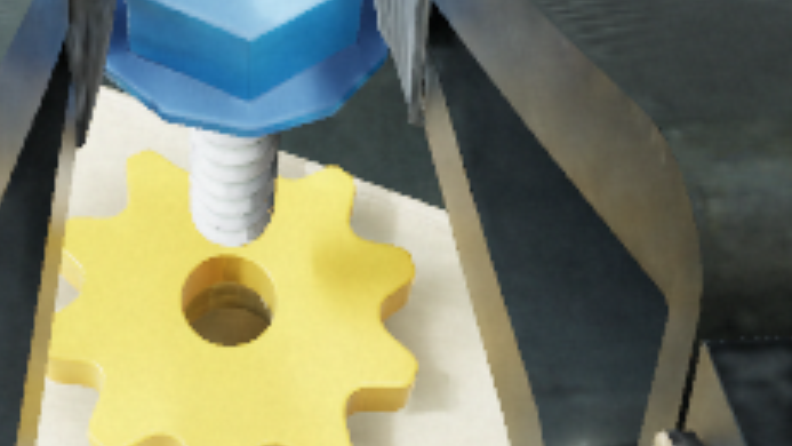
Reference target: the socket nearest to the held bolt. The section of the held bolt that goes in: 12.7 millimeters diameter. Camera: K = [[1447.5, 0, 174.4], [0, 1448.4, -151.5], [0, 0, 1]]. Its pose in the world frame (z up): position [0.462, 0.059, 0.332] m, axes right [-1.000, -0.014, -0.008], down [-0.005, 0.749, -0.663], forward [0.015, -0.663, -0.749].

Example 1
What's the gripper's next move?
Move the held bolt 4.2 mm to the near side. Then slide it straight in.
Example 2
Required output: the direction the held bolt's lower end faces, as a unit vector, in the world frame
[-0.01, 0.01, -1.00]
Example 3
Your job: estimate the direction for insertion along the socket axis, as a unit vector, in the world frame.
[0.00, 0.00, -1.00]
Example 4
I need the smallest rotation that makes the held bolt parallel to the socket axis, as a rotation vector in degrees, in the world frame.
[-1, 0, 0]
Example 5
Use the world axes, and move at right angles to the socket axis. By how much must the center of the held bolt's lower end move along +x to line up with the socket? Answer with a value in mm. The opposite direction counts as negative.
0.2
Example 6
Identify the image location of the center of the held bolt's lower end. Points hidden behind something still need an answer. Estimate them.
(233, 208)
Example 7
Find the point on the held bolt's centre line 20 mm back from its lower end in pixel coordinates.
(235, 128)
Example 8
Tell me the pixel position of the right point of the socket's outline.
(277, 302)
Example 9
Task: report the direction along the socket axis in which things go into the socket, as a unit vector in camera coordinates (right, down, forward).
[0.01, 0.66, 0.75]
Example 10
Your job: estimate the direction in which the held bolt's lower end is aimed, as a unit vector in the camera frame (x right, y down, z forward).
[0.02, 0.67, 0.74]
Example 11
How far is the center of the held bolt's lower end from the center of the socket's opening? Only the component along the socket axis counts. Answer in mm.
18.7 mm
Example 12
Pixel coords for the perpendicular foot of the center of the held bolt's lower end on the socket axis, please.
(231, 237)
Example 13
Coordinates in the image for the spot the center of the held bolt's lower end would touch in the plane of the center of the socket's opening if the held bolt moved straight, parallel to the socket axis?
(230, 271)
